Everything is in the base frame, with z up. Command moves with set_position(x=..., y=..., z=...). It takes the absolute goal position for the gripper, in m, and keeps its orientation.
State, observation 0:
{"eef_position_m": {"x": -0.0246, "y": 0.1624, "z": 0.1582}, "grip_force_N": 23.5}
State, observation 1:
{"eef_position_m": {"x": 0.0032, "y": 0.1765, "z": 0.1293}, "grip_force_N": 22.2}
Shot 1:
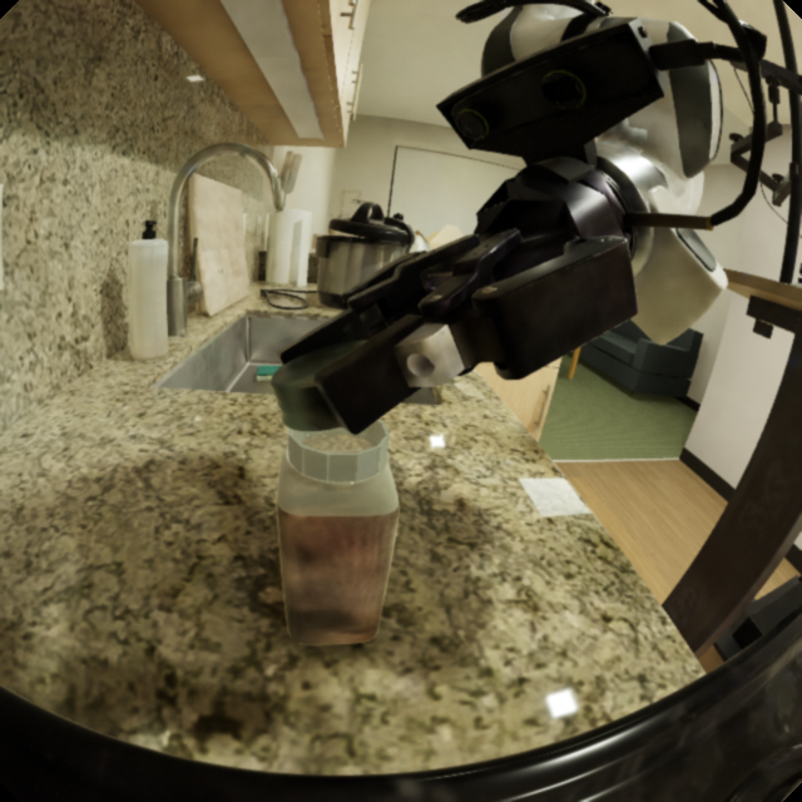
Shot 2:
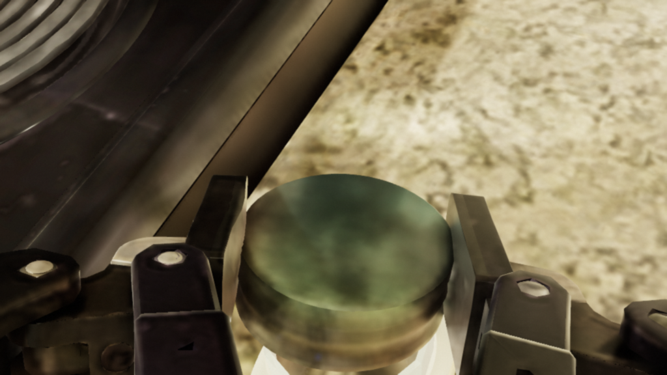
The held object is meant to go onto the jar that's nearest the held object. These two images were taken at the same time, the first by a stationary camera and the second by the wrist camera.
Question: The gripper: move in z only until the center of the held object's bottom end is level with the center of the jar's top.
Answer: set_position(x=0.0032, y=0.1765, z=0.1176)
